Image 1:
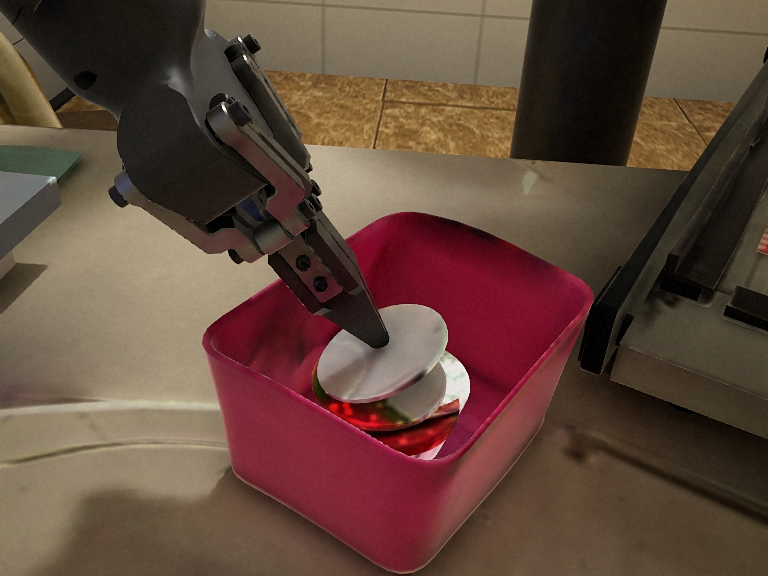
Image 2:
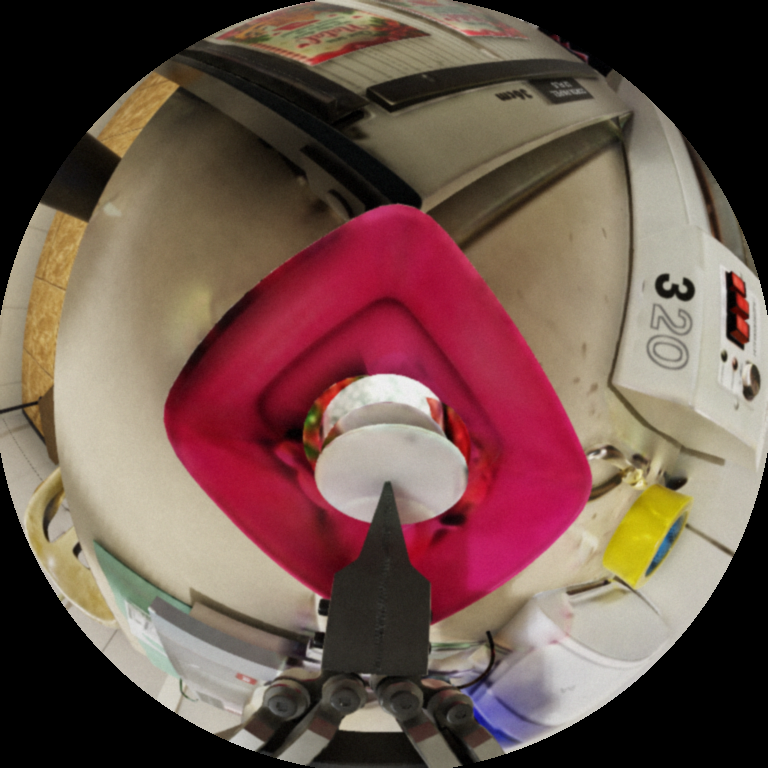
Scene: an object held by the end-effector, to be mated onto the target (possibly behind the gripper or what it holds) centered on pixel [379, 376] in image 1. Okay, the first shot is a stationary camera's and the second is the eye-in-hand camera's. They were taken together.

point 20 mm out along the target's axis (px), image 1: (381, 336)
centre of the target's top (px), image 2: (386, 469)
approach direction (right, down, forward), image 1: [-0.04, 0.82, 0.57]
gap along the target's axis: 12.2 mm
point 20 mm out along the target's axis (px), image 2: (392, 495)
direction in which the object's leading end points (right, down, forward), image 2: [0.04, -0.50, 0.87]

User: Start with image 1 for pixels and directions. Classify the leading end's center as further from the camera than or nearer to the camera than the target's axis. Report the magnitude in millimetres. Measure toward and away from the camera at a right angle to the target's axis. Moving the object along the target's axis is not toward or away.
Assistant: nearer, 0.3 mm

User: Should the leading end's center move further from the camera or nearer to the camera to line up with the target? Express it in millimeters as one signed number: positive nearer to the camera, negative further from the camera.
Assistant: -0.3
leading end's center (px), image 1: (382, 353)
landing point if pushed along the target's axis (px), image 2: (387, 467)
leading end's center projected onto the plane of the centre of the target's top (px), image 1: (381, 377)
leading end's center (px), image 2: (391, 482)
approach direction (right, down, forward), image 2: [-0.09, -0.12, 0.99]

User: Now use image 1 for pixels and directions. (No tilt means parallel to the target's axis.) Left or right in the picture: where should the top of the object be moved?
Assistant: Right

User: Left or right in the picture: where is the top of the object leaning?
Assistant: Left
